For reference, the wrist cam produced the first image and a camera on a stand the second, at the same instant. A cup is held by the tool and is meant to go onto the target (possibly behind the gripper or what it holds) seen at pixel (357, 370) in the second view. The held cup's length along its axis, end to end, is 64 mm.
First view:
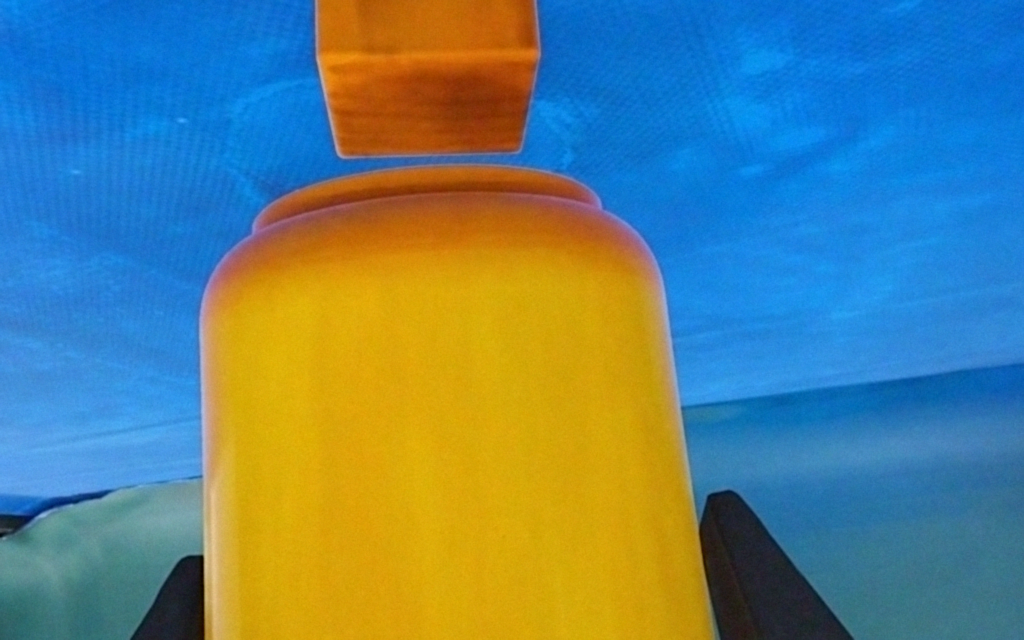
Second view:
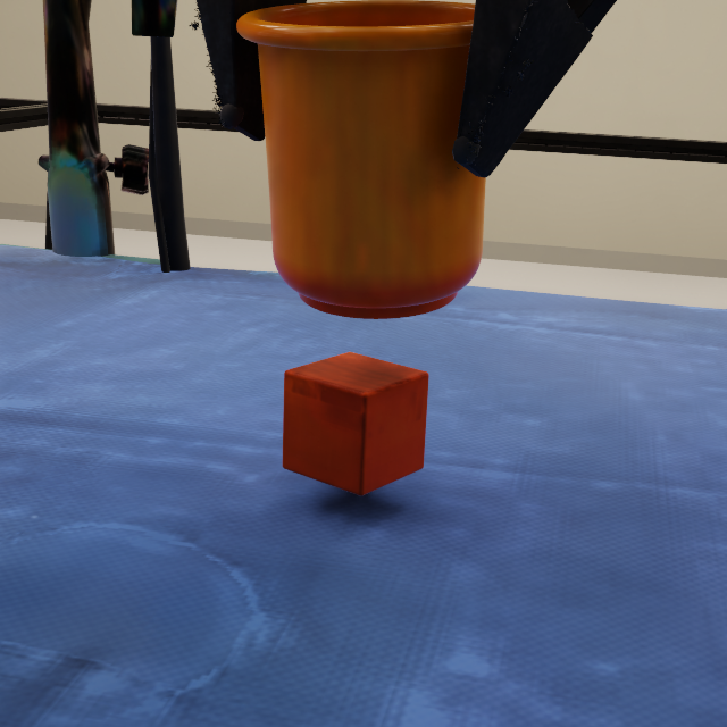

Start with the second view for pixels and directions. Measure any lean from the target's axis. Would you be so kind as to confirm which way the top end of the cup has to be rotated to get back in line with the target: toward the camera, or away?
Away
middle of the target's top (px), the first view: [430, 112]
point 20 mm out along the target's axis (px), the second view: [360, 288]

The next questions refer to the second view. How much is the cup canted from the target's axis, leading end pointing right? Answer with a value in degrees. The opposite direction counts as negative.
+3

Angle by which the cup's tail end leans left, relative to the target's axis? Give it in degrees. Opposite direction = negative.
+3

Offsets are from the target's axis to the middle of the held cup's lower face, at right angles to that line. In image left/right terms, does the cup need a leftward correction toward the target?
Yes

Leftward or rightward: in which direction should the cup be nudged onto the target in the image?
Leftward
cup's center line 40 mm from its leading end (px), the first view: [459, 591]
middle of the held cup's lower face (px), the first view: [430, 221]
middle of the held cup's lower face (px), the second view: [377, 291]
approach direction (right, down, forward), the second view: [-0.04, 0.96, 0.28]
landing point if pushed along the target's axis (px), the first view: [422, 79]
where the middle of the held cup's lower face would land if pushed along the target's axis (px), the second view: [374, 363]
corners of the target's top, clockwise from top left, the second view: [281, 369], [349, 349], [432, 371], [366, 394]
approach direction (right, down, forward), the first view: [-0.07, -0.96, 0.28]

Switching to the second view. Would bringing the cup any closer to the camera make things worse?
No

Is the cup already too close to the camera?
No
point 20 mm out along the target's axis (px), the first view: [438, 262]
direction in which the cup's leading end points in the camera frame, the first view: [-0.09, -0.98, 0.16]

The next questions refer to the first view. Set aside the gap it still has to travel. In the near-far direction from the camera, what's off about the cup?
It's too near the camera.

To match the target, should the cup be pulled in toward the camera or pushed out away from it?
Pushed out

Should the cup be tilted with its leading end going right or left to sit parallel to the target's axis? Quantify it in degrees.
right, 2 deg

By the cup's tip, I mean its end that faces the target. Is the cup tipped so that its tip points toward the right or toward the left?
Its tip points toward the left.
